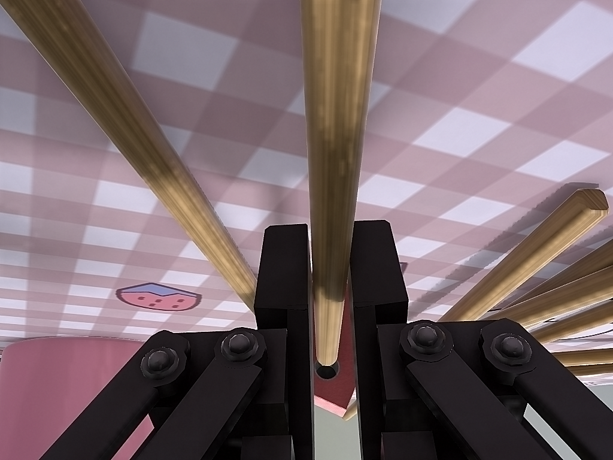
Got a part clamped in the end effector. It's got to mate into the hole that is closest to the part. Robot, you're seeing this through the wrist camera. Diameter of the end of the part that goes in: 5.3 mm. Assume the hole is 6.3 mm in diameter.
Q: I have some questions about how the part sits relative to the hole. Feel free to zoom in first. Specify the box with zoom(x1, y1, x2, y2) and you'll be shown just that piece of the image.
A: zoom(270, 310, 370, 410)
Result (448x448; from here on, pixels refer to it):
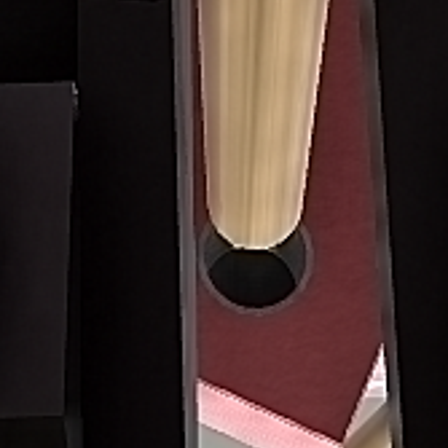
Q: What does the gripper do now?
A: Swing the part's tail end 5 degrees toward the bottom of the picture, pivoting on its leading end. Then guide it straight in.
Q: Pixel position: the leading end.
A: (254, 209)
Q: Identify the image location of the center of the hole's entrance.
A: (255, 255)
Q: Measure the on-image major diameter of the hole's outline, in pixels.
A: 105 px
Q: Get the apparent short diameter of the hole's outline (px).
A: 102 px
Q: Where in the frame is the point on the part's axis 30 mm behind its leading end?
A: (261, 31)
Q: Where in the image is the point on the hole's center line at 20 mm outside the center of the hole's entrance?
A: (264, 194)
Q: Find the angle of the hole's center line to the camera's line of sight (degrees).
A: 9 degrees
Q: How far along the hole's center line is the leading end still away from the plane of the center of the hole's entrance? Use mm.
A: Hard to tell when looking along the axis: about 9 to 26 mm. A look from the side would settle it.
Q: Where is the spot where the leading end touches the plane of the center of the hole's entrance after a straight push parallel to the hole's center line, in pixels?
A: (248, 260)
